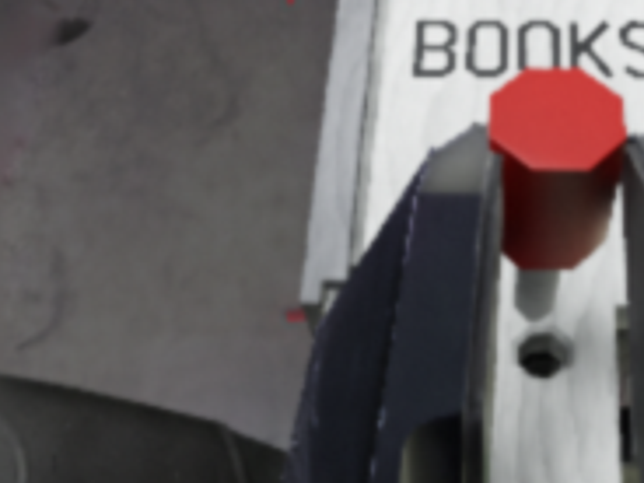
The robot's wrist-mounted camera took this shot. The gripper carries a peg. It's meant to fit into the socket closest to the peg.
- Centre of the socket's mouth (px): [542, 352]
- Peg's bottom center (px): [532, 314]
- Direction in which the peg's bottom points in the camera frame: [0.00, 0.71, 0.71]
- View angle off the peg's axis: 30°
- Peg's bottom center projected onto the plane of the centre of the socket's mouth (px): [531, 336]
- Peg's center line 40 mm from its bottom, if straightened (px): [544, 152]
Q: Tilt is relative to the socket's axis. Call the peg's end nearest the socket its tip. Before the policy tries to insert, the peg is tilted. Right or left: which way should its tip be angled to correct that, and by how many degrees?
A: Right, 2 degrees
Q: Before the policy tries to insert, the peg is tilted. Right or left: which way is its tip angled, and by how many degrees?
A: Left, 2 degrees
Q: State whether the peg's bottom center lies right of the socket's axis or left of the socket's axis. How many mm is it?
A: Left, 1.9 mm
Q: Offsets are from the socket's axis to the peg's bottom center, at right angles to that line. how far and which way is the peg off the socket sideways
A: 1.9 mm left
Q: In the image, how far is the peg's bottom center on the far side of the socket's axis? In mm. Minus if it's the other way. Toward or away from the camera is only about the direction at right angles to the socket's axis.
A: 2.5
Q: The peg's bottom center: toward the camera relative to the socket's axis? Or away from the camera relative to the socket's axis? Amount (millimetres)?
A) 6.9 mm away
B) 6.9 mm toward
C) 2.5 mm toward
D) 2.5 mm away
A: D
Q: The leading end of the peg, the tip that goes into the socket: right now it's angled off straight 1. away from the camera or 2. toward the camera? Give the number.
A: 2
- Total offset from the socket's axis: 3.1 mm
